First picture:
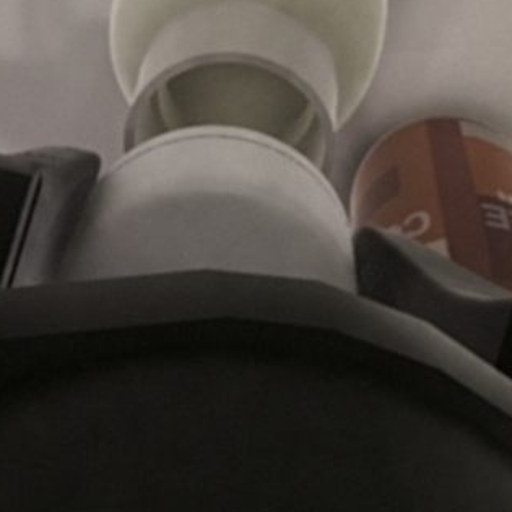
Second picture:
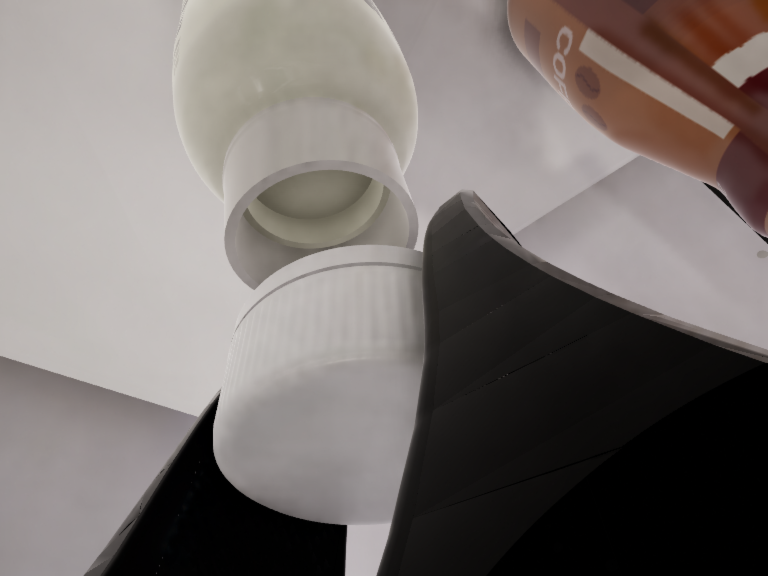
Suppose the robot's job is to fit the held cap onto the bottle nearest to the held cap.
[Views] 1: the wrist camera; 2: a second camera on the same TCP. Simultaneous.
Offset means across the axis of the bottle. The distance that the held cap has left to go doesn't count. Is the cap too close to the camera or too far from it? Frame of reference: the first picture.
Too far

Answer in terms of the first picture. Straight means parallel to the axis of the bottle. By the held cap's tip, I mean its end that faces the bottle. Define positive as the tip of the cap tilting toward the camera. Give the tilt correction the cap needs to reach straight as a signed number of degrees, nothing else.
12
